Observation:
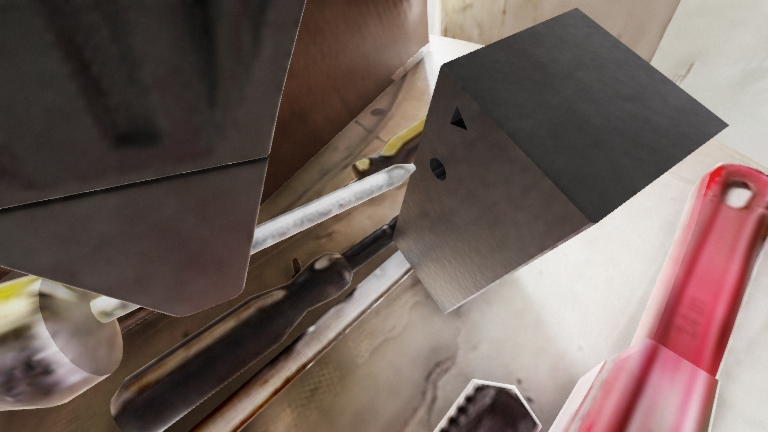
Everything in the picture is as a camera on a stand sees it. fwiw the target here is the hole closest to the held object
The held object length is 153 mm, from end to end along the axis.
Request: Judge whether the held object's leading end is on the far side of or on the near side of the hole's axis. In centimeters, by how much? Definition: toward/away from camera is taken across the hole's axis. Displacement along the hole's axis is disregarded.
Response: near side, 0.3 cm
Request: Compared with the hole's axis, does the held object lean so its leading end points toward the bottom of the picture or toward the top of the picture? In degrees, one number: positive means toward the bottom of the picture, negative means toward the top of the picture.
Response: 3
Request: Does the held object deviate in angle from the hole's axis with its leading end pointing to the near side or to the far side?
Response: far side
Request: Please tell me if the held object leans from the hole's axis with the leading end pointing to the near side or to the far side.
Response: far side
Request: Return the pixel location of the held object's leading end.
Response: [413, 167]
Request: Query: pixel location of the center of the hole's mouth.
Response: [437, 169]
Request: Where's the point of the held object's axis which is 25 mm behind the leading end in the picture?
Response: [315, 210]
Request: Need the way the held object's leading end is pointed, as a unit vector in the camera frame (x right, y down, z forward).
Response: [0.84, -0.41, 0.35]
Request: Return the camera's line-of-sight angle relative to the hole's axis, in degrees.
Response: 61 degrees
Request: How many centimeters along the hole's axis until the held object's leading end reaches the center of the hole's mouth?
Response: 0.7 cm
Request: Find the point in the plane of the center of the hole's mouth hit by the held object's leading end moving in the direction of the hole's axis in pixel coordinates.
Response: [437, 154]
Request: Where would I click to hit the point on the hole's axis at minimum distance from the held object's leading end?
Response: [414, 181]
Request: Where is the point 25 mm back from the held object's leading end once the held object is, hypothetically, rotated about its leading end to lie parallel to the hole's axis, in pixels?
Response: [317, 217]
